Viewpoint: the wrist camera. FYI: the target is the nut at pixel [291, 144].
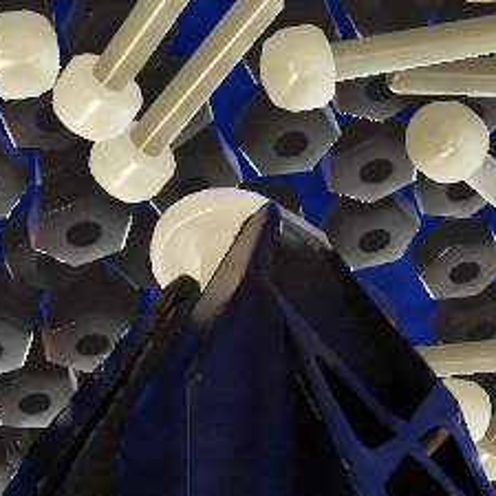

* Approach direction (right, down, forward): [-0.19, -0.73, 0.65]
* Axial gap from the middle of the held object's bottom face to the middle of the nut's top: 7 mm
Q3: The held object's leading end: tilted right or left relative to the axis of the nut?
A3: Right
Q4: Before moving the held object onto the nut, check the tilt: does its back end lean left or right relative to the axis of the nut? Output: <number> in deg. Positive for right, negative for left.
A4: -10.3
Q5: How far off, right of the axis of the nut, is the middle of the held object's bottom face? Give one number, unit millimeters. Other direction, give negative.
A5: -7
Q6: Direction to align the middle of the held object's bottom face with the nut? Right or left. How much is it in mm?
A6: Right, 7 mm
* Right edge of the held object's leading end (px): [298, 232]
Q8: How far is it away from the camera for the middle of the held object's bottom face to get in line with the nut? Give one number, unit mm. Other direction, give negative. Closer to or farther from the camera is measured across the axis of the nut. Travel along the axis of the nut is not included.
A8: -1
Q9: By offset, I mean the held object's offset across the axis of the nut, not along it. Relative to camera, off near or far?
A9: Far
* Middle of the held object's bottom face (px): [225, 246]
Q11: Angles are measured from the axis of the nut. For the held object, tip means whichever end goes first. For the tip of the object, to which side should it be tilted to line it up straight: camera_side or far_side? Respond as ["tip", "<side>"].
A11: ["tip", "camera_side"]
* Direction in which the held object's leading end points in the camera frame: [0.04, -0.64, 0.77]
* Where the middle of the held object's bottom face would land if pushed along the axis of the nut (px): [206, 180]
